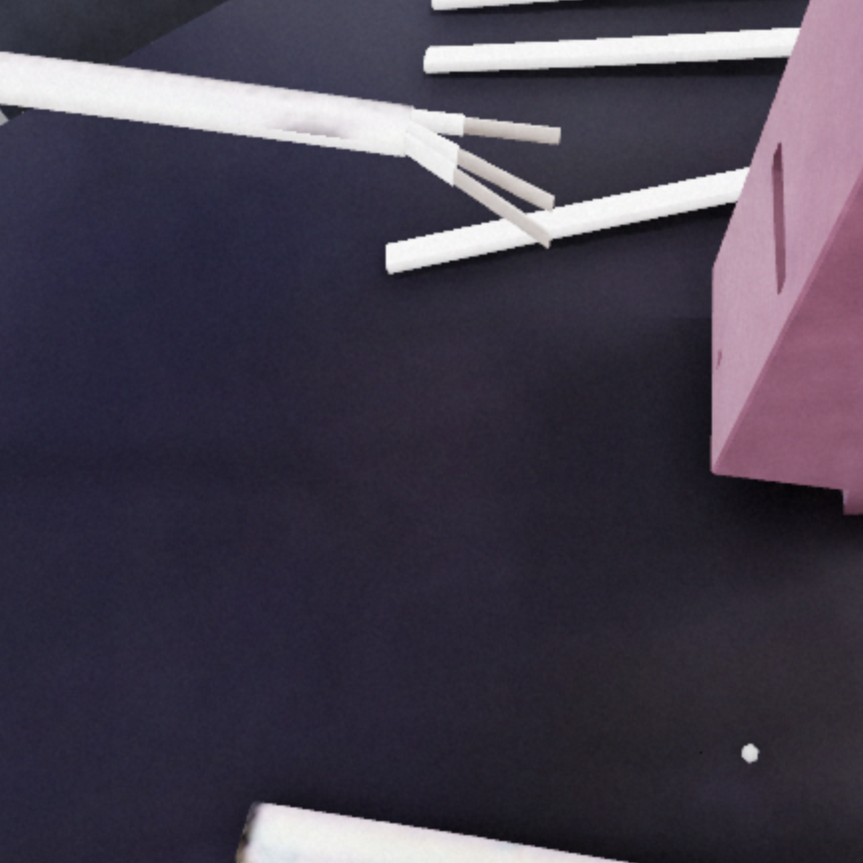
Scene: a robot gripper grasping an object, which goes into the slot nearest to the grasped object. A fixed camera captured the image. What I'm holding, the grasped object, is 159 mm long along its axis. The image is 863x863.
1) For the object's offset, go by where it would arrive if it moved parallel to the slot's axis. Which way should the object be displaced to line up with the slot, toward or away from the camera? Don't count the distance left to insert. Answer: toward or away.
away
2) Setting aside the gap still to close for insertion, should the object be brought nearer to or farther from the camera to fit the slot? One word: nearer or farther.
farther
